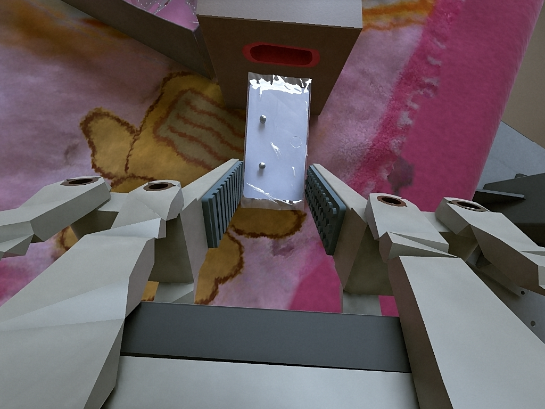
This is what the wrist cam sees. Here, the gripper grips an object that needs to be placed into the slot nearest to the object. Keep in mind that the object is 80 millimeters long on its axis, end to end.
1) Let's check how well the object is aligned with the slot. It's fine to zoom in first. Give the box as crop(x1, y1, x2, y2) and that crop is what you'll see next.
crop(150, 0, 440, 290)
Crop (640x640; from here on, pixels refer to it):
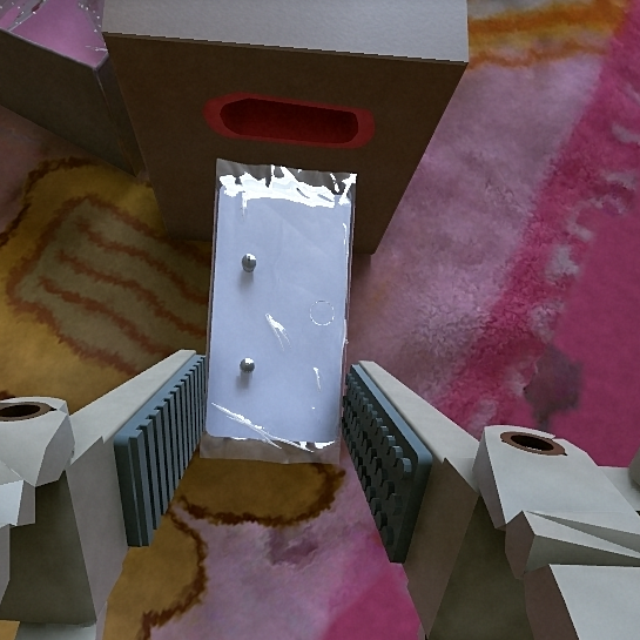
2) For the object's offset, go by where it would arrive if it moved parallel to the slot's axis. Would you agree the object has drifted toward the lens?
Yes
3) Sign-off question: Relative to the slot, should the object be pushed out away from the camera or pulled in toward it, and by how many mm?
Out away from the camera, 7.2 mm
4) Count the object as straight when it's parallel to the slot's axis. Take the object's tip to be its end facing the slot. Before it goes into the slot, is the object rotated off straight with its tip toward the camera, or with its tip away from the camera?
It's rotated with its tip toward the camera.
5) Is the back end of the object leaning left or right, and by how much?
Left, 2°
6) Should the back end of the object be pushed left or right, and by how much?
Right, 2°
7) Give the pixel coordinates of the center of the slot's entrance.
(290, 122)
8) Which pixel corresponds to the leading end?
(287, 166)
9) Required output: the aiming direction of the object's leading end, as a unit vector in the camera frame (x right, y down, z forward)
[0.06, -1.00, 0.00]
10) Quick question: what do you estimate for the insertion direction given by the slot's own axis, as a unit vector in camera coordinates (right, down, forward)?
[0.04, -0.99, 0.13]
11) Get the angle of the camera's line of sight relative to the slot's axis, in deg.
41°
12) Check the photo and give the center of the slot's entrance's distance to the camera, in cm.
14.8 cm
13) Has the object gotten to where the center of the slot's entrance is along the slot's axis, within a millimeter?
No
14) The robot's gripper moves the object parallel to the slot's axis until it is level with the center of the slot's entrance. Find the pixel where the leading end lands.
(289, 96)
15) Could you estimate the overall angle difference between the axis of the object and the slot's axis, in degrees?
7°
